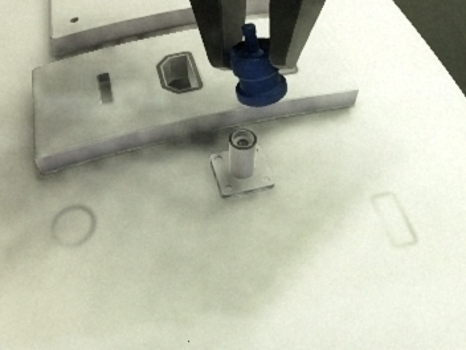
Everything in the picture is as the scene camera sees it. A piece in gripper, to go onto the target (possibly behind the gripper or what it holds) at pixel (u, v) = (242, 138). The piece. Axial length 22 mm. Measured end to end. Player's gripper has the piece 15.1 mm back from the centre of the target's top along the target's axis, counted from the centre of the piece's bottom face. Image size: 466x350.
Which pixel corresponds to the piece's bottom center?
(262, 93)

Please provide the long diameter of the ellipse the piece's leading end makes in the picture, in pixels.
52 px

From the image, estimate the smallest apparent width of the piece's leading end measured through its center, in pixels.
27 px

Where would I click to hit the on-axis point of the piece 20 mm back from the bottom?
(249, 31)

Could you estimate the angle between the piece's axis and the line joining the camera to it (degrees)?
57°

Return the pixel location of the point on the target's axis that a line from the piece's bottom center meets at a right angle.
(244, 103)

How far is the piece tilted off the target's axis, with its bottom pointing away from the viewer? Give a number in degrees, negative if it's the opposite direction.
-10

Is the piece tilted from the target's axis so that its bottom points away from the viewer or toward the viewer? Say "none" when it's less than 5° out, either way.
Toward

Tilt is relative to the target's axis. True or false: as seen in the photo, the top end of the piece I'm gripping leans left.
True

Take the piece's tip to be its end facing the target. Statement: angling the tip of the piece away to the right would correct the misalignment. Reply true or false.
false

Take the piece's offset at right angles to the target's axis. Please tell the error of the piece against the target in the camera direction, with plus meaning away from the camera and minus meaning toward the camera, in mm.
+4.4 mm

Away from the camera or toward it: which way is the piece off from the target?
away
